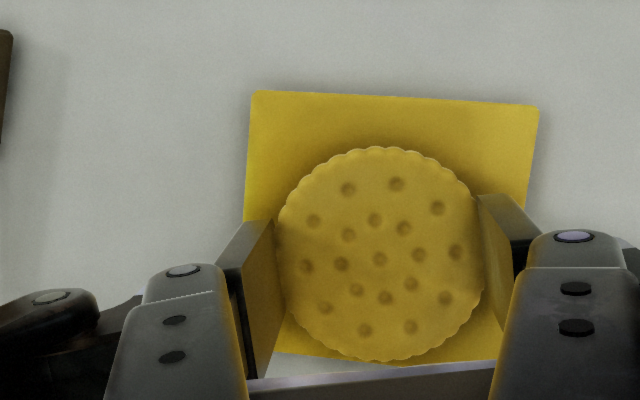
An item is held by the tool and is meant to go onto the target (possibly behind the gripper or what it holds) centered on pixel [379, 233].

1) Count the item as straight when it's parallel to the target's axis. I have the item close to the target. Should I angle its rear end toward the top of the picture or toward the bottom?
Top

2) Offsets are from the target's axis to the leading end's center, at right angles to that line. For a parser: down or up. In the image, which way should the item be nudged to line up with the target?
up
